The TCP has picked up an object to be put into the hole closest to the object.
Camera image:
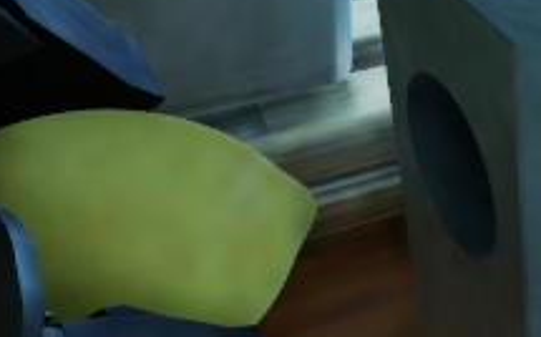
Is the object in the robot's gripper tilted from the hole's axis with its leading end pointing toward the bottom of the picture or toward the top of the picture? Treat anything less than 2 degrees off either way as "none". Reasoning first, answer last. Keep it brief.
Leading end at (313, 203)
30 mm back along its center line: (116, 250)
If it were straight, that would be at (116, 269)
The difference has a component of 17.7 px toward the top of the picture
At about 6.94 px/mm, that's 17.7 / 6.94 = 2.6 mm
Its tail end leans asin(2.6 / 30) = 5° that way, so its leading end points toward the bottom of the picture
Answer: Down

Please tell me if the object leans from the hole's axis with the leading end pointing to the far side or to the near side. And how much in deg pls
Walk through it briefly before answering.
If it were straight, the object would be seen about 78° from end-on
It's seen about 67° from end-on
Its tail end leans 78 - 67 = 11° to the near side, so its leading end points to the far side
Answer: Far side, 11 degrees

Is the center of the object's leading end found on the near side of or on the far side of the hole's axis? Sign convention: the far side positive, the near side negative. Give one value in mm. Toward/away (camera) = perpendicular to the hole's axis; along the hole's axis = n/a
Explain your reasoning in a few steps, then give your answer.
Leading end at (313, 203), hole at (450, 168)
Gap along the axis ≈ 23.1 mm
Pushed straight in, it lands at (445, 158)
Its miss has a component of 0.9 px to the far side
Scale that way ≈ 1.88 px/mm
Offset = 0.9 / 1.88 = 0.5 mm
Answer: 0.5

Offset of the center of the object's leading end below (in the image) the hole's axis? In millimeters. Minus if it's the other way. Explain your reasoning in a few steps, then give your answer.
Leading end at (313, 203), hole at (450, 168)
Gap along the axis ≈ 23.1 mm
Pushed straight in, it lands at (445, 158)
Its miss has a component of 10.1 px toward the top of the picture
Scale that way ≈ 5.92 px/mm
Offset = 10.1 / 5.92 = 1.7 mm
Answer: -1.7

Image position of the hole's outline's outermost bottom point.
(483, 261)

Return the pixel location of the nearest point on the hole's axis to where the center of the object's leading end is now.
(318, 213)
